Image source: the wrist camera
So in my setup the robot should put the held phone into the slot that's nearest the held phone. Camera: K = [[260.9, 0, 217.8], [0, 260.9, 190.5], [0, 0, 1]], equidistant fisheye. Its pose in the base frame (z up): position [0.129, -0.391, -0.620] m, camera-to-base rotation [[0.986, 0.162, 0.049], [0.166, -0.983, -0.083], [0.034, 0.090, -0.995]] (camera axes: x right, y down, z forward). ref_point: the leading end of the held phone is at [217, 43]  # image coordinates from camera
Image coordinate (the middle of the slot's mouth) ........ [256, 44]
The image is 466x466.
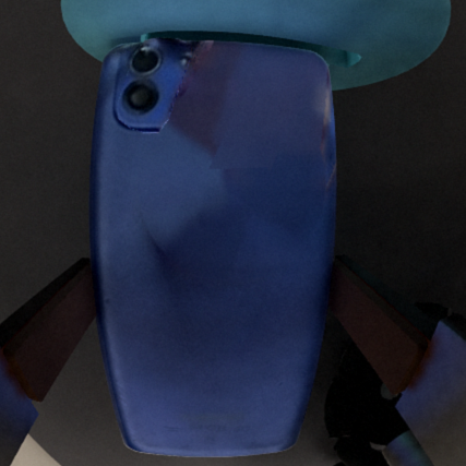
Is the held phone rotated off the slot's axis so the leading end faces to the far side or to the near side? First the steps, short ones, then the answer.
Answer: If it were straight, the held phone would be seen about 63° from end-on
It's seen about 56° from end-on
Its back end leans 63 - 56 = 7° to the near side, so its leading end points to the far side
Answer: far side
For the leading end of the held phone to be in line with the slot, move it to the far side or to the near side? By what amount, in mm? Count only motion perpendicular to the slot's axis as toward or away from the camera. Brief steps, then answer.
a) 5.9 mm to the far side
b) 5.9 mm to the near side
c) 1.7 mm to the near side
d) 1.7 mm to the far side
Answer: Leading end at [217, 43], slot at [256, 44]
Gap along the axis ≈ 3.0 mm
Pushed straight in, it lands at [217, 35]
Its miss has a component of 7.8 px to the near side
Scale that way ≈ 1.32 px/mm
Offset = 7.8 / 1.32 = 5.9 mm
Answer: a
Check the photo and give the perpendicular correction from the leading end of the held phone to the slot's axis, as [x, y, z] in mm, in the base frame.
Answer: [13.8, 1.9, -4.6]
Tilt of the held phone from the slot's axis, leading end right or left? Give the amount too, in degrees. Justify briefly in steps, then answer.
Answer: Leading end at [217, 43]
50 mm back along its center line: [213, 197]
If it were straight, that would be at [211, 196]
The difference has a component of 3.5 px right
At about 3.36 px/mm, that's 3.5 / 3.36 = 1.0 mm
Its back end leans asin(1.0 / 50) = 1° that way, so its leading end points left
Answer: 1 degree left
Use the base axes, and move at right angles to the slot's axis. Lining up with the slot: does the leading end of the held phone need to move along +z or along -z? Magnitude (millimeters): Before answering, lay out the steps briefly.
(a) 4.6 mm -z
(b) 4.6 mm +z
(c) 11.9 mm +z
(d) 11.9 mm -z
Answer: Move right ≈ 13.4 mm, along [0.99, 0.13, 0.10]
Move to the far side ≈ 5.9 mm, along [0.10, 0.01, -1.00]
z: 13.4 × 0.1 + 5.9 × -1.0 = -4.6 mm
Answer: a
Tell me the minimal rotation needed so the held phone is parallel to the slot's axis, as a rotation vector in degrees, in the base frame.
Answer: [6, 1, -1]
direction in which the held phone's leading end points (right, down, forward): [0.02, -1.00, 0.02]
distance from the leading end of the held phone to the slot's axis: 14.6 mm
